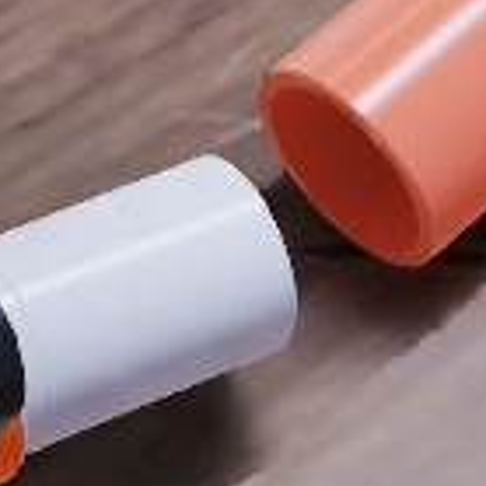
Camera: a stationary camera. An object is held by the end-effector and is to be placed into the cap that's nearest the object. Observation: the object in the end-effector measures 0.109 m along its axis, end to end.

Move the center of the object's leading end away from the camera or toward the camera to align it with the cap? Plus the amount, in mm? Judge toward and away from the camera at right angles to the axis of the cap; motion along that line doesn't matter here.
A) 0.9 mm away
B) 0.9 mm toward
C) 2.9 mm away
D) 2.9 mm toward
C

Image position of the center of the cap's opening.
x=344, y=170

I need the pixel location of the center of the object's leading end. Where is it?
x=241, y=252

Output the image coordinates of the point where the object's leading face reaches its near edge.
x=277, y=225

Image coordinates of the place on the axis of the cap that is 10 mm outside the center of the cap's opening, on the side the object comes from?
x=274, y=230

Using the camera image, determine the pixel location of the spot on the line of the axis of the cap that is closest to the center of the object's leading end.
x=236, y=263

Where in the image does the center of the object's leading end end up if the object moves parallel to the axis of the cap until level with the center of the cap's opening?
x=349, y=159
